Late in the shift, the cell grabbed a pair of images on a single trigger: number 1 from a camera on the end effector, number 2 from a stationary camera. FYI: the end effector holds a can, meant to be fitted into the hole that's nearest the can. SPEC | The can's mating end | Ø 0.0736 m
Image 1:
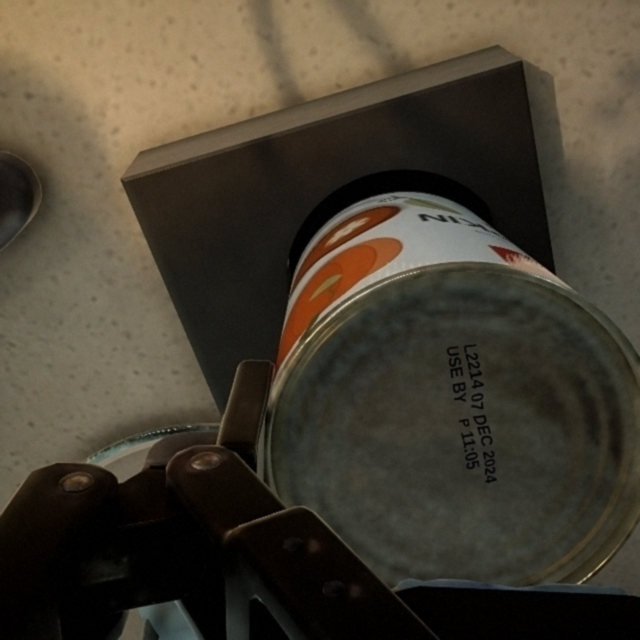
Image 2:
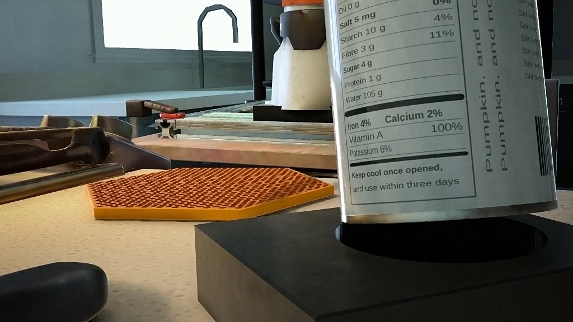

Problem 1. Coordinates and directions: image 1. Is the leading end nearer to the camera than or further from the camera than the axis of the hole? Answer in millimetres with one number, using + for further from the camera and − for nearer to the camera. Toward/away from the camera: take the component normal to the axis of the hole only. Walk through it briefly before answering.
Image 1: leading end at (402, 304), hole at (398, 278)
Image 2: leading end at (445, 215), hole at (437, 232)
Let g be the gap along the axis, d the offset away from image 1's camera, and s the offset to the right in image 1
s ≈ -0.7 mm
In image 1 it looks 8.3 mm out along the axis: 0.43 g + 0.9 d = 8.3
In image 2 it looks 6.1 mm out along the axis: 0.97 g - 0.2 d + 0.15 s = 6.1
Solving: g = 7.6 mm, d = 5.6 mm
Answer: 5.6
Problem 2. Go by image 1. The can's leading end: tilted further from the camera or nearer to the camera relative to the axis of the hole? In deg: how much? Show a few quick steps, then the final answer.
If it were straight, the can would be seen about 27° from end-on
It's seen about 16° from end-on
Its rear end leans 27 - 16 = 11° nearer to the camera, so its leading end points further from the camera
Answer: further, 11°
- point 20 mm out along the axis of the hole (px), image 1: (405, 306)
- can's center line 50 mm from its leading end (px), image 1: (420, 353)
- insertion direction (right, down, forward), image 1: [-0.02, -0.47, 0.88]
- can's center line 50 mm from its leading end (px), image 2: (432, 75)
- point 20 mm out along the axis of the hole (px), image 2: (437, 178)
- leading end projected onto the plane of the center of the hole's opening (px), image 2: (445, 236)
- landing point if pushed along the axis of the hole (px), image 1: (399, 294)
